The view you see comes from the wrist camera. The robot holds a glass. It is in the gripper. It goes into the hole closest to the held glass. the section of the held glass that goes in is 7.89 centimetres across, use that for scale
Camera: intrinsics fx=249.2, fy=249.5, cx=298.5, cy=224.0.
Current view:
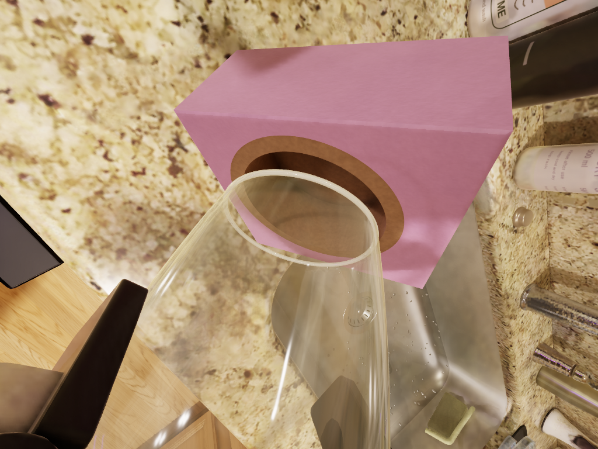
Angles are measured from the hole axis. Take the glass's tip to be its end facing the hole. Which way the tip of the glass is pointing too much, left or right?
It points too much to the left.

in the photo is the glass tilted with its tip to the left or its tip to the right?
left

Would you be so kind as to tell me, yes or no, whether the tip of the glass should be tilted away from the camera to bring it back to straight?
No

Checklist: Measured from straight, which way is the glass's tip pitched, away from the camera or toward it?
The tip is pitched 4° away from the camera.

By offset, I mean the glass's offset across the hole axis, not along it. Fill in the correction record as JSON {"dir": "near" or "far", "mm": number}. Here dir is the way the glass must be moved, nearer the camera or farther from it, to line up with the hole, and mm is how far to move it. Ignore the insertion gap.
{"dir": "far", "mm": 17}
